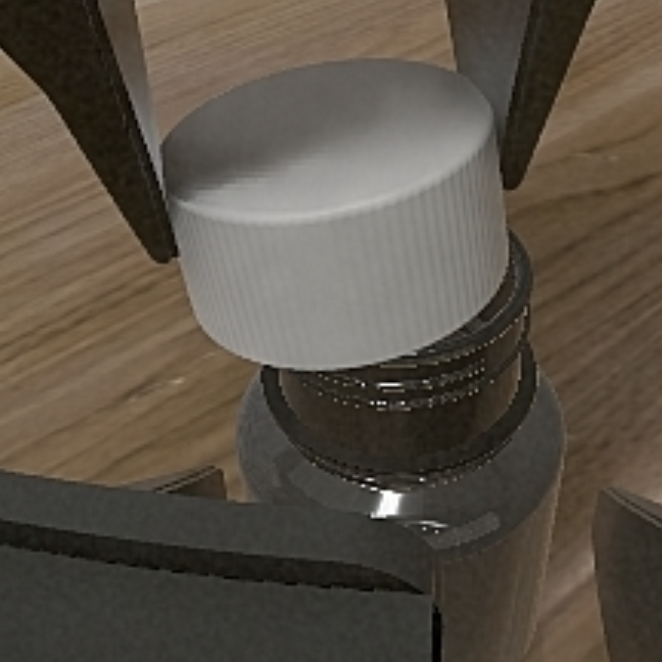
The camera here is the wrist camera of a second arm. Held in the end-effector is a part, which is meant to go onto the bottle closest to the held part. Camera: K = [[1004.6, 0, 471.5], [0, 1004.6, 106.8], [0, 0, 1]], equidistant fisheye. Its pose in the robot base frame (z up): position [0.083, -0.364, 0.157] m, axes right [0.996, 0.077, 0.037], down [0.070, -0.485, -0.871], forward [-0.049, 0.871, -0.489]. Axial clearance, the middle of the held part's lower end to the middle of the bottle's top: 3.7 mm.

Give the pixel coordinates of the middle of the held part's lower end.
x=348, y=266
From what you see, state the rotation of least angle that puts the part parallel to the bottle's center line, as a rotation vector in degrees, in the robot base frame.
[3, 8, 0]
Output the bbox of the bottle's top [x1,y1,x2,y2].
[263, 188, 533, 356]
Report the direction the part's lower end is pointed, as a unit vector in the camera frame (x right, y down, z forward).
[0.10, 0.90, 0.43]
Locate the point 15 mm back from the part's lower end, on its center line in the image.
x=326, y=153
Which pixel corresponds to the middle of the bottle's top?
x=398, y=263
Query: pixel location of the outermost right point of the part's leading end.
x=507, y=244
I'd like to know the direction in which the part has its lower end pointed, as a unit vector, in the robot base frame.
[0.14, -0.05, -0.99]
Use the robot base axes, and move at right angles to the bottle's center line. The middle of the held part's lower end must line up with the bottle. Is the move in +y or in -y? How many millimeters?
+y, 6 mm
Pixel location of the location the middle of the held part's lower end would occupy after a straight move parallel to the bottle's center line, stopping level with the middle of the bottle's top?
x=349, y=290
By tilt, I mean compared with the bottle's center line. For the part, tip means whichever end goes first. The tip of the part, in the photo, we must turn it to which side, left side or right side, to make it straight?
left
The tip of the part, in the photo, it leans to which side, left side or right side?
right
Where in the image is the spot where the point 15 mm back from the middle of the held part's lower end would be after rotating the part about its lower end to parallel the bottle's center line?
x=344, y=157
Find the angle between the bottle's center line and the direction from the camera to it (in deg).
52°
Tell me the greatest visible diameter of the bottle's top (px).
270 px
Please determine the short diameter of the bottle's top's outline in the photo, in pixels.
168 px
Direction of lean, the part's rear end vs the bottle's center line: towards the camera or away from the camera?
away
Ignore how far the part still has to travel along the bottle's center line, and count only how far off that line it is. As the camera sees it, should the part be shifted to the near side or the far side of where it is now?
the far side
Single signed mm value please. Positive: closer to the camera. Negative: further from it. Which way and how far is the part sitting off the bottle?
5
